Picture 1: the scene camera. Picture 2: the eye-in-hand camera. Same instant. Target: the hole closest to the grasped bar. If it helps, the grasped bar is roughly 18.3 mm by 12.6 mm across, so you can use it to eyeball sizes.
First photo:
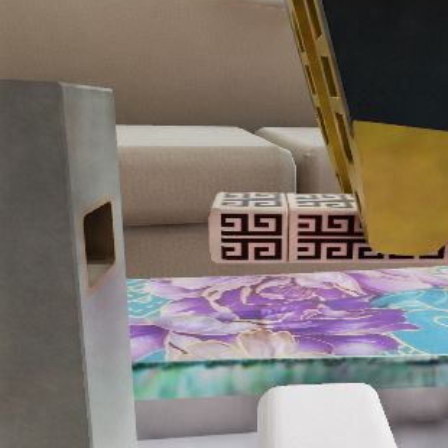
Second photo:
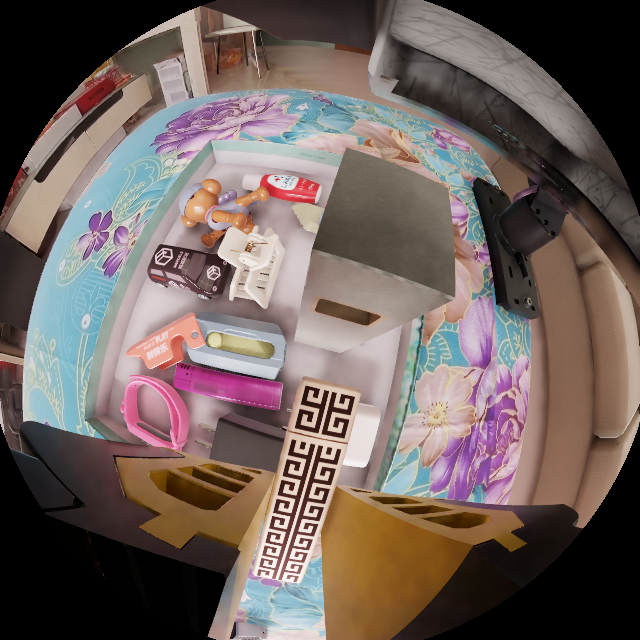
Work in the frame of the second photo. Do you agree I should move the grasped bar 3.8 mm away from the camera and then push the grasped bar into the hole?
No. Roll the grasped bar 2.7° clockwise, as seen from its back end. Then make that move, and slide it straight in.
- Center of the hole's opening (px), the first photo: [100, 242]
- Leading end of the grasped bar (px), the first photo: [212, 225]
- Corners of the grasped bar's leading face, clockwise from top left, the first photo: [215, 190], [216, 241], [209, 264], [207, 207]
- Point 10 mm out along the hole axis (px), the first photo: [148, 241]
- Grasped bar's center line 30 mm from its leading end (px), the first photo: [344, 226]
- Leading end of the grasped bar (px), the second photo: [330, 382]
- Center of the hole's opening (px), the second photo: [346, 313]
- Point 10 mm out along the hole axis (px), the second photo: [339, 341]
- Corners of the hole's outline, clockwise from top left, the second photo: [319, 297], [382, 316], [367, 326], [314, 311]
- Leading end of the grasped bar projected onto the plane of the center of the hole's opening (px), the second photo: [347, 310]
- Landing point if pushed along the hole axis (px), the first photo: [98, 225]
